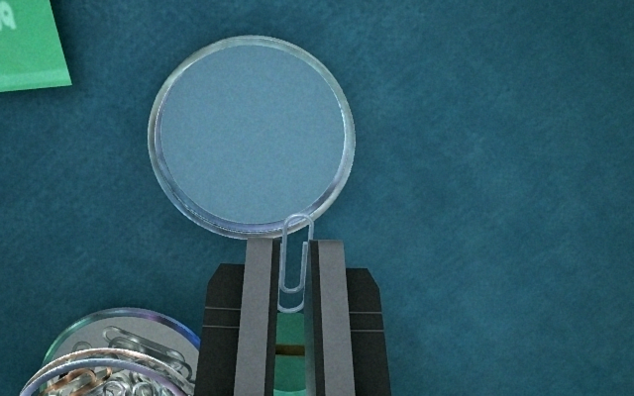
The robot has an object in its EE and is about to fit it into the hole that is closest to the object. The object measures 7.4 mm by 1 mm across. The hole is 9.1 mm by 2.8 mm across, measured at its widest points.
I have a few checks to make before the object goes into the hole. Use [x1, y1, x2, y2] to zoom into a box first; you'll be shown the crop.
[150, 146, 400, 396]
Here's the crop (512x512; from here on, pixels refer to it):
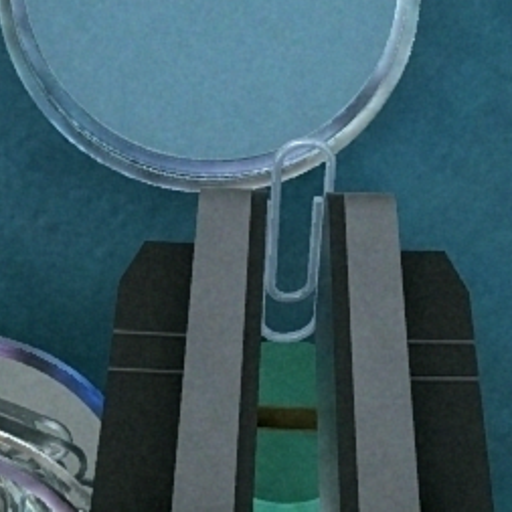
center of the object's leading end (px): x=287, y=341
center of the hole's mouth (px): x=285, y=418
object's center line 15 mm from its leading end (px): x=294, y=237
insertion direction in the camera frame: [-0.07, 0.63, 0.77]
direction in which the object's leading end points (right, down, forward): [-0.07, 0.80, 0.60]

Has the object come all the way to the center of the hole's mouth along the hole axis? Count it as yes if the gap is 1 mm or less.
no
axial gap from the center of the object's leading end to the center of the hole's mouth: 27.6 mm
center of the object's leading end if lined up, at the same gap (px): x=296, y=300

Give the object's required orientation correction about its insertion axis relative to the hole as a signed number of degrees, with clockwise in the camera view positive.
10°

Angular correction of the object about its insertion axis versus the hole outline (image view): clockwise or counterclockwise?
clockwise

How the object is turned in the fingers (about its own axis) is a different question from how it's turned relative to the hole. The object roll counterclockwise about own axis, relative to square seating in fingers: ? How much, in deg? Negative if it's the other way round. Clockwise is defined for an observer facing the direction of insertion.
9

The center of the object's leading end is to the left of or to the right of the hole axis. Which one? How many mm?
0.6 mm left

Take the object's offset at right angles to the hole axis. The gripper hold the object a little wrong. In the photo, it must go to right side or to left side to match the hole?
Right side

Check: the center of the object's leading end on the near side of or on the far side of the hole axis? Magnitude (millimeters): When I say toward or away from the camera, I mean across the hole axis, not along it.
5.2 mm to the near side

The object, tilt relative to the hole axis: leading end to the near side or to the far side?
near side

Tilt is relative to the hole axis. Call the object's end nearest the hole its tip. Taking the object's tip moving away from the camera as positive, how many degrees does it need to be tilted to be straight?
14°
